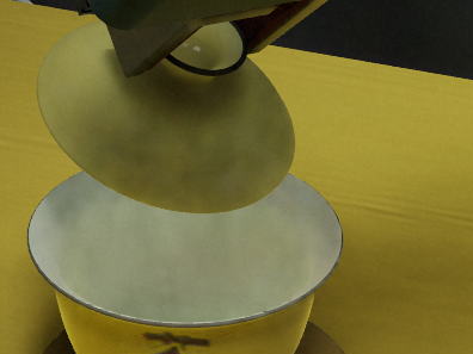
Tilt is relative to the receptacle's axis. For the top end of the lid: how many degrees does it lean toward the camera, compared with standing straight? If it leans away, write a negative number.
+12°
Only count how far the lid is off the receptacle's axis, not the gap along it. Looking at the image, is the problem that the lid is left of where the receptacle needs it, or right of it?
It's left of it.
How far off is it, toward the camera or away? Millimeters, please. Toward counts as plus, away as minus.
-3.1 mm
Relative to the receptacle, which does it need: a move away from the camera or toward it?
toward
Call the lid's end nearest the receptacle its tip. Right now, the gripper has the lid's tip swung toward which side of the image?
Left
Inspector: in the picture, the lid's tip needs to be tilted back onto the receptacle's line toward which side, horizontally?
Right
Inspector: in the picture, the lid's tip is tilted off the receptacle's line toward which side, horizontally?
Left
